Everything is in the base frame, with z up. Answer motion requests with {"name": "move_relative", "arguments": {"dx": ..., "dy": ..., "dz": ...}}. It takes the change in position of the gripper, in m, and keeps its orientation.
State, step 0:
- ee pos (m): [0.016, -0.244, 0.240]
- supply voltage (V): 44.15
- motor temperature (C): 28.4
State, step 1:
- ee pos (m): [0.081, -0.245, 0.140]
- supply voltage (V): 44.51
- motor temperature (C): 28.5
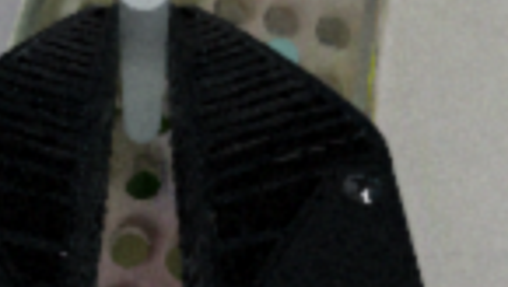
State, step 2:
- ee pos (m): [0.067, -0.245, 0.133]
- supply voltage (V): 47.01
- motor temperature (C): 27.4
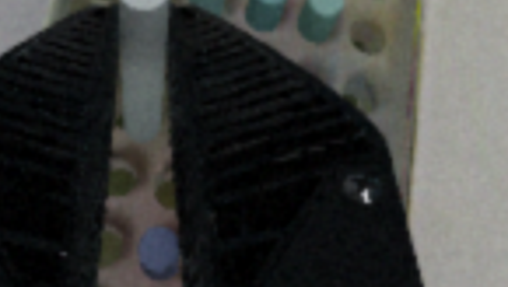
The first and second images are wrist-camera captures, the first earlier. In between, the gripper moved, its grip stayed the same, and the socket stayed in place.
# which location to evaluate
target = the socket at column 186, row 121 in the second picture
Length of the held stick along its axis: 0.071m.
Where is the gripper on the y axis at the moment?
-0.245
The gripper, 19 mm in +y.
{"name": "move_relative", "arguments": {"dx": 0.000, "dy": 0.019, "dz": 0.000}}
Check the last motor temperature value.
27.4 C
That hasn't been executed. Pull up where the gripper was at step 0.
[0.016, -0.244, 0.240]
